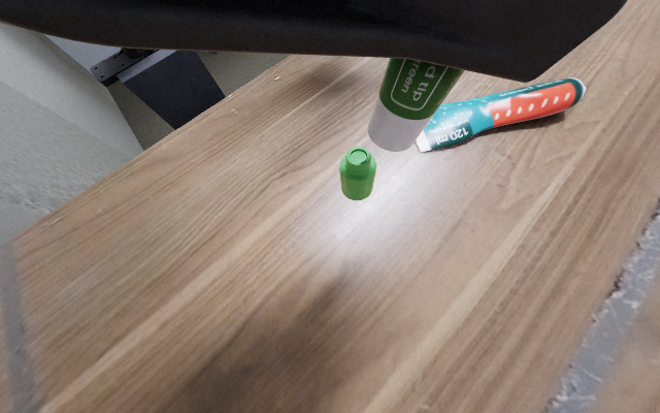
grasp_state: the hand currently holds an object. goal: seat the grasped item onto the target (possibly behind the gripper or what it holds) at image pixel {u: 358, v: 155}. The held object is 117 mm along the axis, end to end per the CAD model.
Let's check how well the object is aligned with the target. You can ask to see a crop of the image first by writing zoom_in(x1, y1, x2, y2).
zoom_in(310, 60, 450, 200)
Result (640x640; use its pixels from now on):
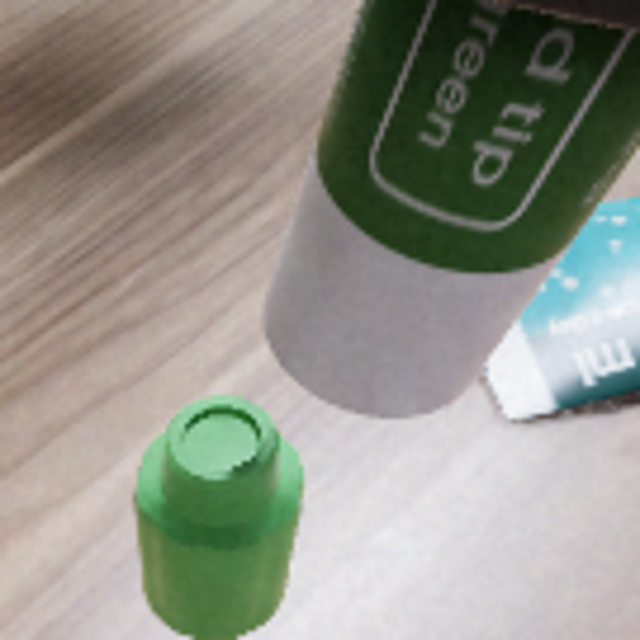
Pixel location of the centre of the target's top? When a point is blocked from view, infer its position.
(221, 436)
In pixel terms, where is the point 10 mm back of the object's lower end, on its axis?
(424, 223)
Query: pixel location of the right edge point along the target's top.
(280, 443)
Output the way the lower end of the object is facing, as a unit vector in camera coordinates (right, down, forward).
[-0.07, 0.38, 0.92]
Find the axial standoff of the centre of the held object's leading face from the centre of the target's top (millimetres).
12.5
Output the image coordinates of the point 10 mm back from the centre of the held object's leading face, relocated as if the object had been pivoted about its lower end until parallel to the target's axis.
(398, 223)
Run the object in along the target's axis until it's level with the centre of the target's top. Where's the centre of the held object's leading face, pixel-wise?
(343, 433)
